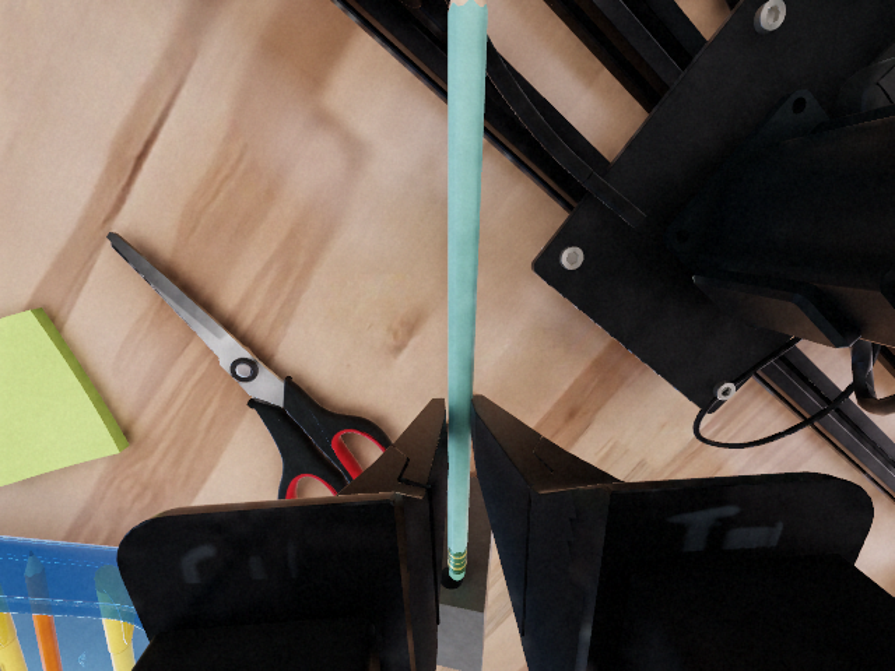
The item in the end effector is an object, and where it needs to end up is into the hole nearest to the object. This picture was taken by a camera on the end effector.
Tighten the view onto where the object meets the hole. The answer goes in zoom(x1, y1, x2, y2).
zoom(380, 480, 520, 620)
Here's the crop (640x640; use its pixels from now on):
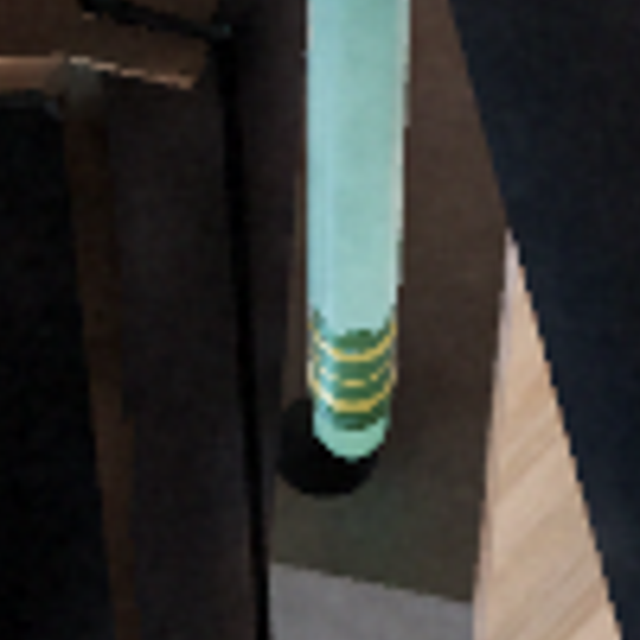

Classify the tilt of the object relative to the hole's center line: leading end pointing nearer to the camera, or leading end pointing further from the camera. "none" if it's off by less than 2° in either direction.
further

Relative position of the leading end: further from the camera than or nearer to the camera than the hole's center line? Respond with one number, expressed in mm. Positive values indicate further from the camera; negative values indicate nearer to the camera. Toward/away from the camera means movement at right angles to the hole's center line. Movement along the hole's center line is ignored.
-0.4

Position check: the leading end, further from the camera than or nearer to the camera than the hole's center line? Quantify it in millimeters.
0.4 mm nearer
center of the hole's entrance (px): (325, 443)
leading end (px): (350, 425)
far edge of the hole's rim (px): (325, 392)
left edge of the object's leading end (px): (315, 424)
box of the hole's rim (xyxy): [270, 393, 380, 498]
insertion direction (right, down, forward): [0.00, 0.95, 0.30]
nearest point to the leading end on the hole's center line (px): (325, 421)
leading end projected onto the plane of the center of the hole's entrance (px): (350, 448)
